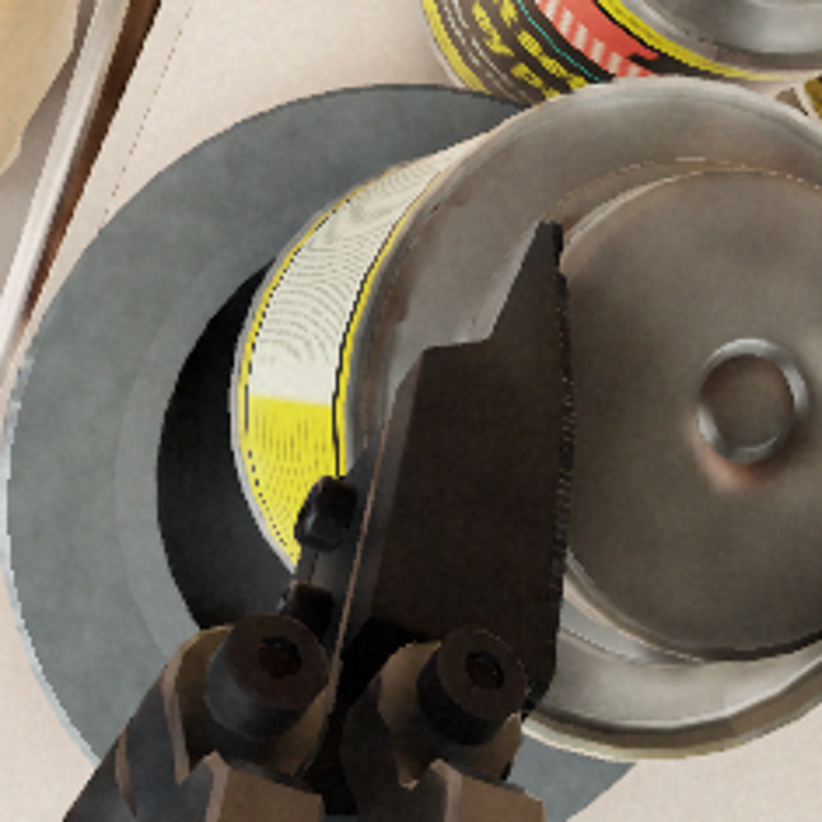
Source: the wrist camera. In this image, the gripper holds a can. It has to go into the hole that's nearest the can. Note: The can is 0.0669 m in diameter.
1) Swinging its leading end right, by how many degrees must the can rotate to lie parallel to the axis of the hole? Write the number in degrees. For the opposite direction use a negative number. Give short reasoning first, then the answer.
Leading end at [472, 389]
50 mm back along its center line: [584, 397]
If it were straight, that would be at [580, 380]
The difference has a component of 4.6 px right
At about 8.21 px/mm, that's 4.6 / 8.21 = 0.6 mm
Its tail end leans asin(0.6 / 50) = 1° that way, so its leading end points left
Answer: 1

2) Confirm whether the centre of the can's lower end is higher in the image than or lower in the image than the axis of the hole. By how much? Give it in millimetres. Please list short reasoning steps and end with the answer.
Leading end at [472, 389], hole at [412, 460]
Gap along the axis ≈ 3.2 mm
Pushed straight in, it lands at [467, 389]
Its miss has a component of 70.4 px up in the image
Scale that way ≈ 7.34 px/mm
Offset = 70.4 / 7.34 = 9.6 mm
Answer: 9.6 mm higher

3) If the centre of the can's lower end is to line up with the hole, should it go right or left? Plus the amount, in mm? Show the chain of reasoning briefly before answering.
Leading end at [472, 389], hole at [412, 460]
Gap along the axis ≈ 3.2 mm
Pushed straight in, it lands at [467, 389]
Its miss has a component of 51.1 px right
Scale that way ≈ 6.96 px/mm
Offset = 51.1 / 6.96 = 7.3 mm
Answer: 7.3 mm left

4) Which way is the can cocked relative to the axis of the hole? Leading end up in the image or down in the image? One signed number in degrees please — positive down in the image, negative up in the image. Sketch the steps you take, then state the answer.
Leading end at [472, 389]
50 mm back along its center line: [584, 397]
If it were straight, that would be at [580, 380]
The difference has a component of 17.0 px down in the image
At about 8.87 px/mm, that's 17.0 / 8.87 = 1.9 mm
Its tail end leans asin(1.9 / 50) = 2° that way, so its leading end points up in the image
Answer: -2
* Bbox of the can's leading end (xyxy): [229, 153, 690, 641]
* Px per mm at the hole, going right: 7.1
